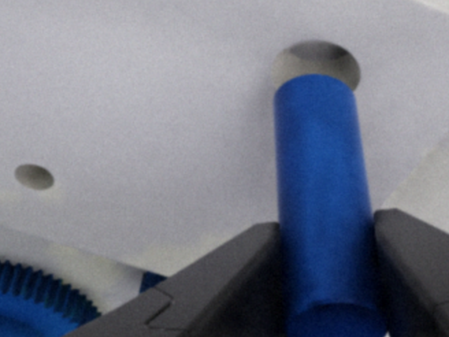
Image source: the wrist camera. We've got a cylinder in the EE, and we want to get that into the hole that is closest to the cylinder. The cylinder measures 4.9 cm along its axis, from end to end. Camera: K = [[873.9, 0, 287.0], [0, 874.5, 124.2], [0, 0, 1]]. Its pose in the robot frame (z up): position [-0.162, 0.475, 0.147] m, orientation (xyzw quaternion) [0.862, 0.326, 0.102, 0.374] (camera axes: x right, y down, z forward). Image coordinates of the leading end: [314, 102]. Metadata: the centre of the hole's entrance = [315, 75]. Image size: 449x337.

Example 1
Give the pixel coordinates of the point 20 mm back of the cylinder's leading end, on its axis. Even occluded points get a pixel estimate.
[321, 183]

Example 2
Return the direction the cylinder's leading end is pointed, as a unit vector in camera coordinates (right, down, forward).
[-0.04, -0.70, 0.71]

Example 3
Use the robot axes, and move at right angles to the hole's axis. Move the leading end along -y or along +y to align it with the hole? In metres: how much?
0.0016 m -y

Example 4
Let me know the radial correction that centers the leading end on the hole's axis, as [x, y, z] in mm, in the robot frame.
[1.1, -1.6, 0.0]

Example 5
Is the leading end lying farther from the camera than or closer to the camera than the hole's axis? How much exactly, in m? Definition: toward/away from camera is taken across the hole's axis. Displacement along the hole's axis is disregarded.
0.0019 m closer

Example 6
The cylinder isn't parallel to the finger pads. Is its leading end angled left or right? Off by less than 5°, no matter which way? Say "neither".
neither

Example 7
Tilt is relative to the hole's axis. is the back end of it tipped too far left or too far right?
right

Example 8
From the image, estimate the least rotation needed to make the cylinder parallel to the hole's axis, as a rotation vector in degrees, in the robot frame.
[5, -4, 0]

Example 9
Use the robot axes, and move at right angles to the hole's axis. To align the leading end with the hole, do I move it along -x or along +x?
+x

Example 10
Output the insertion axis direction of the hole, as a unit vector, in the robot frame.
[0.00, 0.00, -1.00]

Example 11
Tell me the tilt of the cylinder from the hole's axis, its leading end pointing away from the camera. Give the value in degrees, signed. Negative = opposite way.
1

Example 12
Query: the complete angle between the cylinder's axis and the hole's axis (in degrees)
6
